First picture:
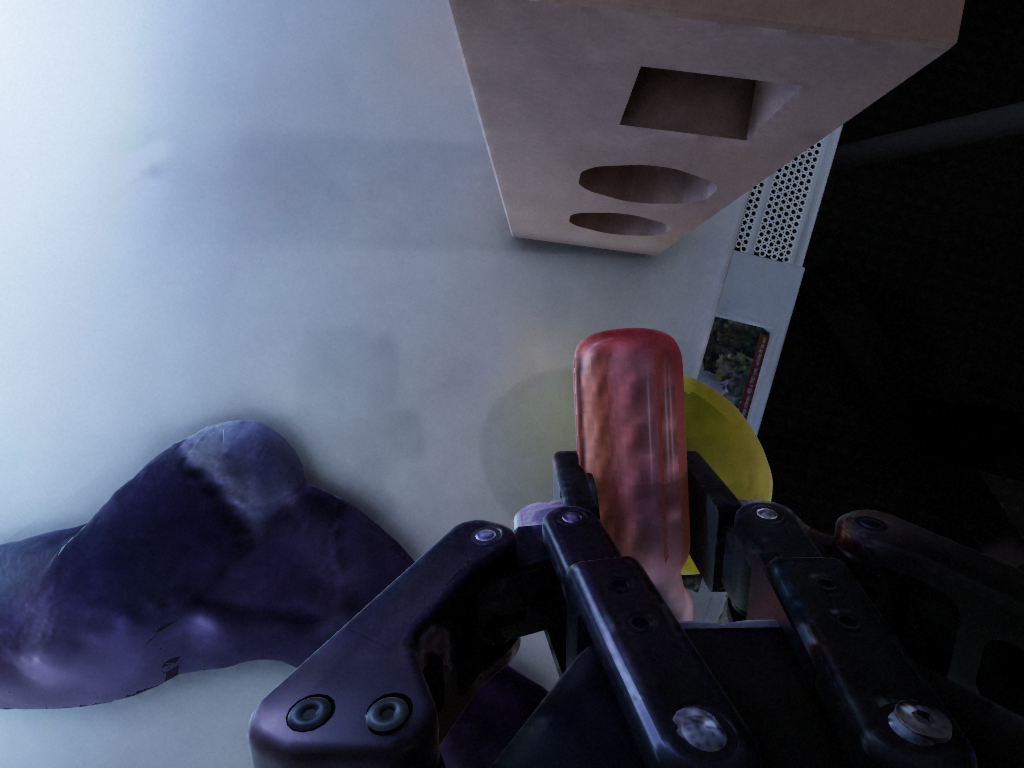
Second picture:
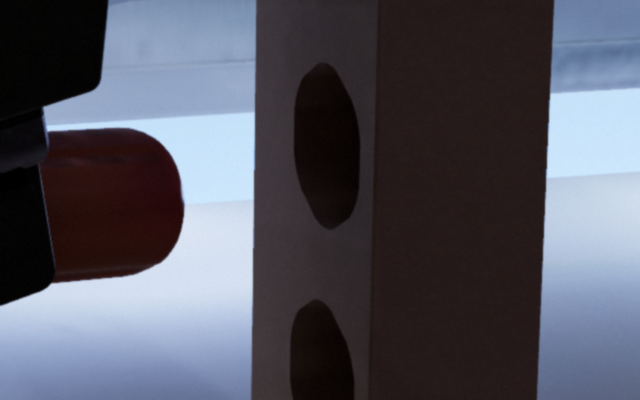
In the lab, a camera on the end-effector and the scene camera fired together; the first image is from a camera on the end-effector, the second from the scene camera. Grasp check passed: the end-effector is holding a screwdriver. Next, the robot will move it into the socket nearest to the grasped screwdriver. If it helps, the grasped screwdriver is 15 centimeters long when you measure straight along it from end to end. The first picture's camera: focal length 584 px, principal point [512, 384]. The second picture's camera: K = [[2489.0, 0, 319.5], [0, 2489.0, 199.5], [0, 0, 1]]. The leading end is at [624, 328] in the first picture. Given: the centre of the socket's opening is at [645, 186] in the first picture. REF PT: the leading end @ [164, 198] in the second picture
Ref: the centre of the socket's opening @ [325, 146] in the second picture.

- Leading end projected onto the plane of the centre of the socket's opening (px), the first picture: [645, 194]
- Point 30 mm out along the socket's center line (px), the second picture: [187, 157]

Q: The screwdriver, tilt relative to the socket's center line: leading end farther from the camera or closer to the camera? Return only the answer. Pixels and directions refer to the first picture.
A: Farther

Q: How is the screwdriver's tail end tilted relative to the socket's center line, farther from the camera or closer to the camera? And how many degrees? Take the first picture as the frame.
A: Closer, 2°
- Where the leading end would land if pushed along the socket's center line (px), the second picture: [327, 184]
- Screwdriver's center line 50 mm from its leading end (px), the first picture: [633, 515]
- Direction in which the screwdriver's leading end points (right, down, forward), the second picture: [0.82, -0.07, 0.57]
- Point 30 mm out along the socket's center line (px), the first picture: [626, 306]

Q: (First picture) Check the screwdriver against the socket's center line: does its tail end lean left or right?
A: Right

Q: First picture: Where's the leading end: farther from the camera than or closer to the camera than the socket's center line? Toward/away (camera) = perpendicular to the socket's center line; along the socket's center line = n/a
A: Farther

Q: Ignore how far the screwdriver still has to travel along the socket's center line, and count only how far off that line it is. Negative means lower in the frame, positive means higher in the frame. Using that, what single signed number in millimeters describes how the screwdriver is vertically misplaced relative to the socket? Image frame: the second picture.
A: -7.6 mm
